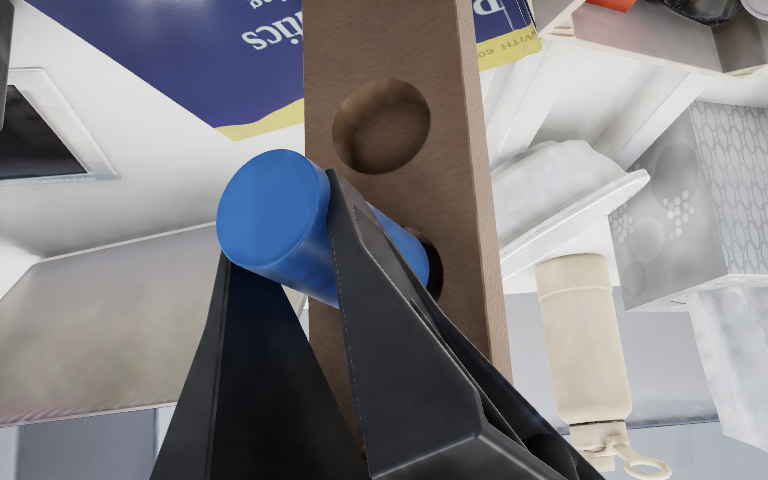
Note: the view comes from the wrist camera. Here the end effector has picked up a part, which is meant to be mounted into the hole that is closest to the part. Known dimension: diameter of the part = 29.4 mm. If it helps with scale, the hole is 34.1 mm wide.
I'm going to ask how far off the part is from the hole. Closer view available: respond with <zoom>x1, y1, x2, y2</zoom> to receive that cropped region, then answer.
<zoom>220, 80, 500, 360</zoom>
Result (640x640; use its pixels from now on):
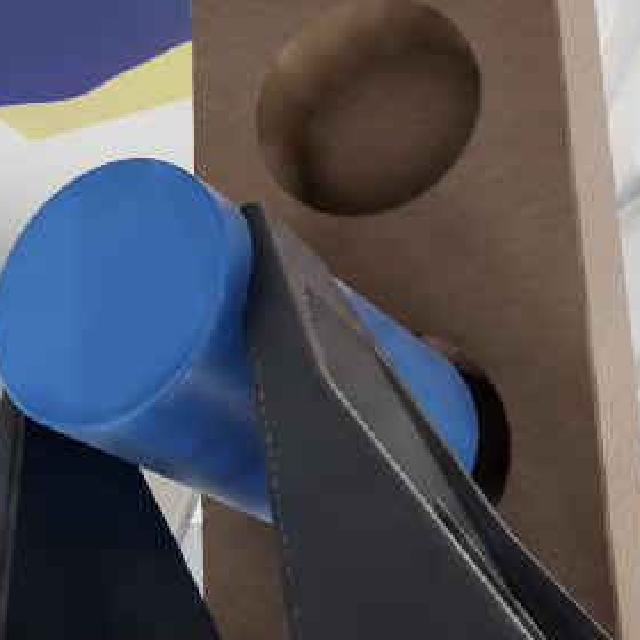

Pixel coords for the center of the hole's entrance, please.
[386, 454]

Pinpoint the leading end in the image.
[377, 447]

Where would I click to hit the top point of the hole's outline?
[386, 333]

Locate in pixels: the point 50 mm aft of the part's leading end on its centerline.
[158, 321]

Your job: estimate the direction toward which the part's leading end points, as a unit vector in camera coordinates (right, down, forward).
[0.47, 0.31, 0.83]

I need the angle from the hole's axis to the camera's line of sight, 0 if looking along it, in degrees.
22°

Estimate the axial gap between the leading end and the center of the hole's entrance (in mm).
3 mm

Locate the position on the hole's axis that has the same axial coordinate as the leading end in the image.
[378, 449]

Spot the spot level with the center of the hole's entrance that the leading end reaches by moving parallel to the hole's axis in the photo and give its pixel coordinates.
[385, 452]

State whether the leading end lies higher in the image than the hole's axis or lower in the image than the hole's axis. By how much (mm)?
0 mm

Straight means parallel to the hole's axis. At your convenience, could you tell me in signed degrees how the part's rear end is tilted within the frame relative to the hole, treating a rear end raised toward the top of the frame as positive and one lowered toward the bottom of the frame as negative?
+3°

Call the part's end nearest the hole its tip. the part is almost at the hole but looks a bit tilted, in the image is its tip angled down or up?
its tip is angled down.

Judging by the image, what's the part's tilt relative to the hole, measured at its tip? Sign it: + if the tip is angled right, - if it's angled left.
9°
